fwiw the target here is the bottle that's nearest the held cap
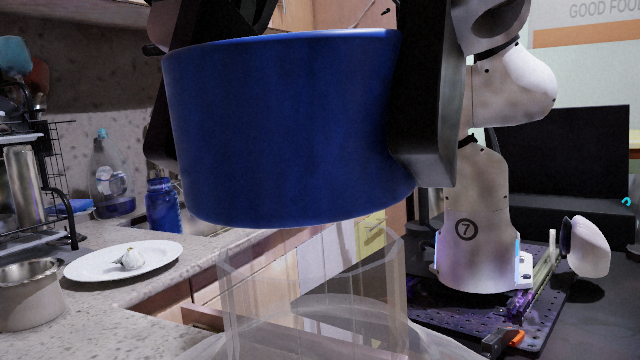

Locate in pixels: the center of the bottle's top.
(309,244)
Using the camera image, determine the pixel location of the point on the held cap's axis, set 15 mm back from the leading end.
(294,110)
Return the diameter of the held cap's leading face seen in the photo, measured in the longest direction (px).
232
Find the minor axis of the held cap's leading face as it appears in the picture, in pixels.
62
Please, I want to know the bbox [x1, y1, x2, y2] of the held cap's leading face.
[187, 166, 417, 232]
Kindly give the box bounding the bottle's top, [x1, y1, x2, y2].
[217, 218, 401, 282]
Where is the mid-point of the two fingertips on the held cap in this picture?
(289,179)
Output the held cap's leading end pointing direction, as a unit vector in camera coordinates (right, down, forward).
[0.09, 0.97, 0.23]
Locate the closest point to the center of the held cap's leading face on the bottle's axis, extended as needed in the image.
(304,188)
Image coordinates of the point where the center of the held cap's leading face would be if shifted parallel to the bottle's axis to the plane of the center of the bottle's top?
(307,248)
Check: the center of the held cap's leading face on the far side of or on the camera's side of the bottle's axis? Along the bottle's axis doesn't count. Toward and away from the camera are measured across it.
camera's side
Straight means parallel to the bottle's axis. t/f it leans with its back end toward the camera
true
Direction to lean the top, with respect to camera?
Away from the camera.
